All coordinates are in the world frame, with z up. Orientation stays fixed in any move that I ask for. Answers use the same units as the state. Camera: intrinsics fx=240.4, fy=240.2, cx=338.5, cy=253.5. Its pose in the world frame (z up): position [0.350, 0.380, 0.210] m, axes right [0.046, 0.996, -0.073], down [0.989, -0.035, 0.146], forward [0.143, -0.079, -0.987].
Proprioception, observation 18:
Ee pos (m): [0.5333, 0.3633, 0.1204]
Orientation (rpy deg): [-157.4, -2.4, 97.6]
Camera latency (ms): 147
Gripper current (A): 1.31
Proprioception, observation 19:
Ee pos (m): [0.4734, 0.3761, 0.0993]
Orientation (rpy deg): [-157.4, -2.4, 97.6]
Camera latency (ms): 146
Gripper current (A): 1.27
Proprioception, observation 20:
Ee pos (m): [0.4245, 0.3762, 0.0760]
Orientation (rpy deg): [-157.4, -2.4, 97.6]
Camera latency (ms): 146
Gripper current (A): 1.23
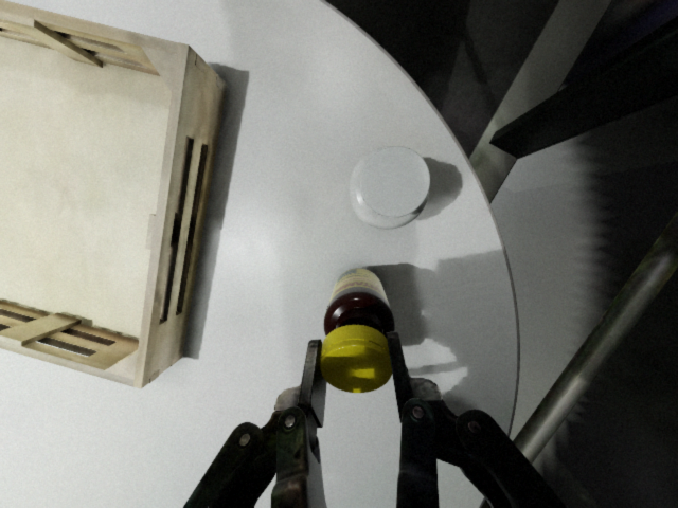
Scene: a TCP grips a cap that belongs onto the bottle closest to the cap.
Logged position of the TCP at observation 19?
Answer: [0.4734, 0.3761, 0.0993]
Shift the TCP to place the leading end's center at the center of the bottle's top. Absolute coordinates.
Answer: [0.4242, 0.3782, 0.0668]
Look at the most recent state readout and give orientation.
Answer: [-157.4, -2.4, 97.6]
